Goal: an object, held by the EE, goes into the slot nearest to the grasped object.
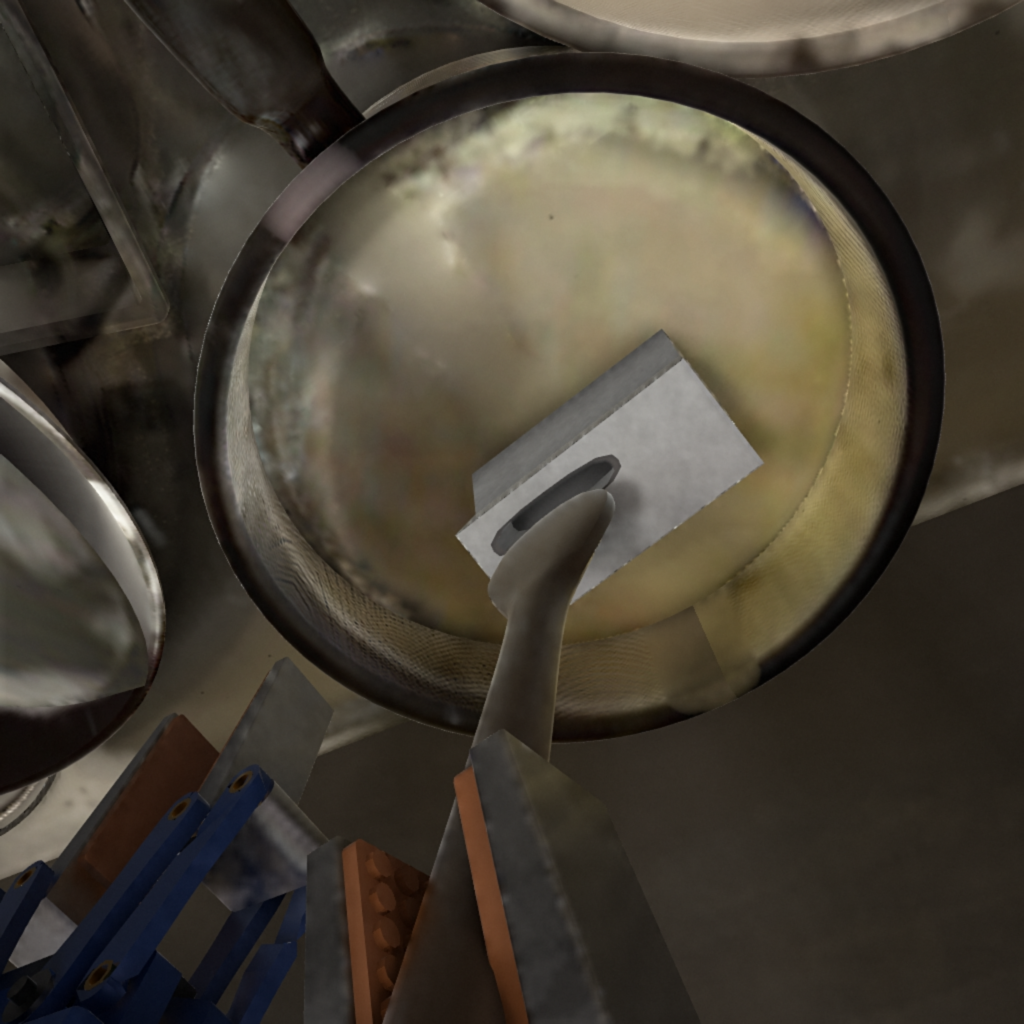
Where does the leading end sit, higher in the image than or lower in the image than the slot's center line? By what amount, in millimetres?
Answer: Lower, 2.2 mm
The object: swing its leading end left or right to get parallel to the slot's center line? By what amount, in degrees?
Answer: Right, 2 degrees
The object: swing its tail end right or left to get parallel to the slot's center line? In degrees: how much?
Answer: Left, 2 degrees
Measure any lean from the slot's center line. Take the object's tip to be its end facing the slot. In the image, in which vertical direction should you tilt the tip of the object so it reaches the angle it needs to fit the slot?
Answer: Down
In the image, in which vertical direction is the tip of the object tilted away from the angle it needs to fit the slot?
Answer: Up
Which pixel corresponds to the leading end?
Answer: (556, 516)
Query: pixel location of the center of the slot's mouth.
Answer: (554, 506)
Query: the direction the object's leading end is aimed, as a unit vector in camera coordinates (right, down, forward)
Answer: [0.10, -0.24, 0.97]
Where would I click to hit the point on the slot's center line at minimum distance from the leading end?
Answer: (553, 508)
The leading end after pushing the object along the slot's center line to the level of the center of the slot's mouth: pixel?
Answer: (558, 513)
